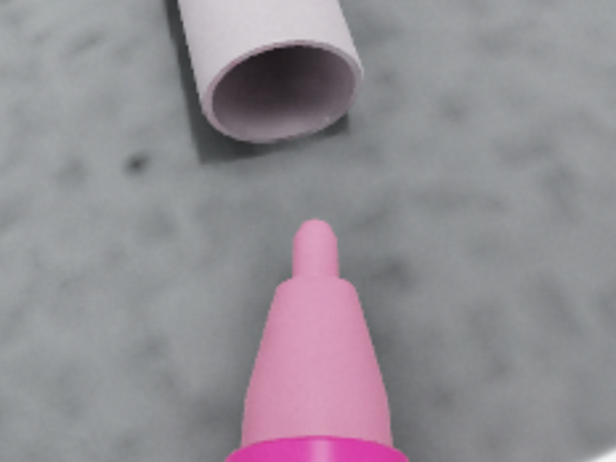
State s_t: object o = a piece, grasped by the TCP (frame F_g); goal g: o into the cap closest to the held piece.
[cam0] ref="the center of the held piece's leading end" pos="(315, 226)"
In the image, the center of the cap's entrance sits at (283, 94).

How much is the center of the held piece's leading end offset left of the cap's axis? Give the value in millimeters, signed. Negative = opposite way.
0.5
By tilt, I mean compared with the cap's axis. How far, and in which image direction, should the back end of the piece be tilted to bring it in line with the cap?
12° to the right
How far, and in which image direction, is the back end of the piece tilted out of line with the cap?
12° to the left
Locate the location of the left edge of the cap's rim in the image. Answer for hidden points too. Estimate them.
(213, 113)
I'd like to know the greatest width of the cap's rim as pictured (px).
146 px
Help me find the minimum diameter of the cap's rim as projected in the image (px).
89 px
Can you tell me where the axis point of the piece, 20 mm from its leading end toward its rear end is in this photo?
(316, 431)
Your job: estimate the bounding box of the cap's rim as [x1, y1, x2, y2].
[211, 45, 355, 138]
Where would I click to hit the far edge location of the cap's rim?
(295, 134)
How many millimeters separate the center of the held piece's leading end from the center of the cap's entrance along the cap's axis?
15.1 mm
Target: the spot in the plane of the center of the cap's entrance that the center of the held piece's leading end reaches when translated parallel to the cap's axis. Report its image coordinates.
(282, 106)
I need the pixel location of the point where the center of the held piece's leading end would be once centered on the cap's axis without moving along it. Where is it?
(317, 215)
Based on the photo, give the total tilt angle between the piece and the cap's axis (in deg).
12 deg
